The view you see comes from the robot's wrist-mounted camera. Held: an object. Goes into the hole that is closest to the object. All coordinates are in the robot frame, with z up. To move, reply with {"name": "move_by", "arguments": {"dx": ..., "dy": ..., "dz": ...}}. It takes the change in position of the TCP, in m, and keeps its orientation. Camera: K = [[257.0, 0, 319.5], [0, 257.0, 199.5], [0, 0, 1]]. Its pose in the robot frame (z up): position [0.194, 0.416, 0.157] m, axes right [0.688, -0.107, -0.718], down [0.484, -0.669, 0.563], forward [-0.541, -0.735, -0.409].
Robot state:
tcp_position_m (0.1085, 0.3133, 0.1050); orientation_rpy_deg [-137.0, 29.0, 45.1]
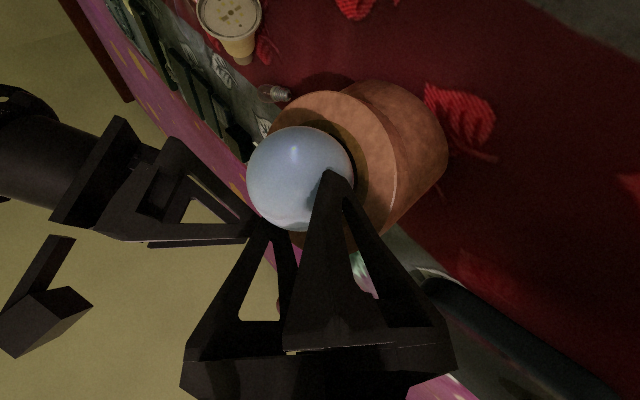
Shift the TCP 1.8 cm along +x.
{"name": "move_by", "arguments": {"dx": 0.0180, "dy": 0.0000, "dz": 0.0000}}
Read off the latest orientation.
[-137.0, 29.0, 45.1]
